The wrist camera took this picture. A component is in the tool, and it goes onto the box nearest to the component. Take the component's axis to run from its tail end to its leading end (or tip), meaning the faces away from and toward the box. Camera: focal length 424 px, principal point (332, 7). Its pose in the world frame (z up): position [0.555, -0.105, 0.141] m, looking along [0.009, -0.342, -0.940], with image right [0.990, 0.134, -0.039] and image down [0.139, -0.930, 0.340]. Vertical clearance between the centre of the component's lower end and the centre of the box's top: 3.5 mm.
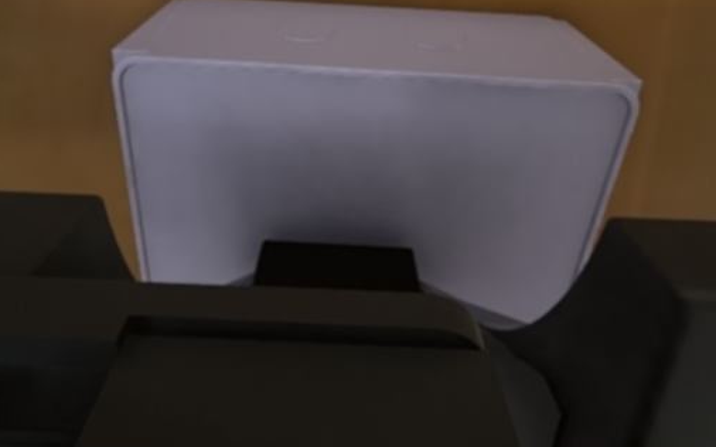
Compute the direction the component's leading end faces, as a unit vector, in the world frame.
[0.01, -0.12, -0.99]
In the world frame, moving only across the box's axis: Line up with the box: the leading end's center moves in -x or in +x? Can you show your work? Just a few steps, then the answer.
Move right ≈ 7.2 mm, along [0.99, 0.14, 0.00]
Move away from the camera ≈ -6.0 mm, along [0.14, -0.99, 0.00]
x: 7.2 × 0.99 + -6.0 × 0.14 = 6.3 mm
=> +x
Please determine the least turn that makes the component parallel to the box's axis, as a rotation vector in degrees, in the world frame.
[7, 1, 0]
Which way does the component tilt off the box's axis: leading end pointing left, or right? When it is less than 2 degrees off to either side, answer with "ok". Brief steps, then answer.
Leading end at (336, 273)
10 mm back along its center line: (335, 299)
If it were straight, that would be at (335, 302)
The difference has a component of 0.2 px right
At about 3.17 px/mm, that's 0.2 / 3.17 = 0.1 mm
Its tail end leans asin(0.1 / 10) = 1° that way, so its leading end points left
=> ok
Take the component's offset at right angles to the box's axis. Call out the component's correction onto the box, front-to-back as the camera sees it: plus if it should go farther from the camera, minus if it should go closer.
-6.0 mm
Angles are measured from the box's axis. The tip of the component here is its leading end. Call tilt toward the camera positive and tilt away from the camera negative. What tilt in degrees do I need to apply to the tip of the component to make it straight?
+7°
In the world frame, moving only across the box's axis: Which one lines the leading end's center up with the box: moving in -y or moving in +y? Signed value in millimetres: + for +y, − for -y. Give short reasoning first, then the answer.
Move right ≈ 7.2 mm, along [0.99, 0.14, 0.00]
Move away from the camera ≈ -6.0 mm, along [0.14, -0.99, 0.00]
y: 7.2 × 0.14 + -6.0 × -0.99 = 6.9 mm
=> 6.9
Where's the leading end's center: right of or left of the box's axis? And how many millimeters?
Left, 7.2 mm
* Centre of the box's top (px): (357, 251)
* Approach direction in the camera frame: [0.04, -0.34, 0.94]
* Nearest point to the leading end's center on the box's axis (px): (357, 260)
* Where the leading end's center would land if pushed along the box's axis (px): (336, 263)
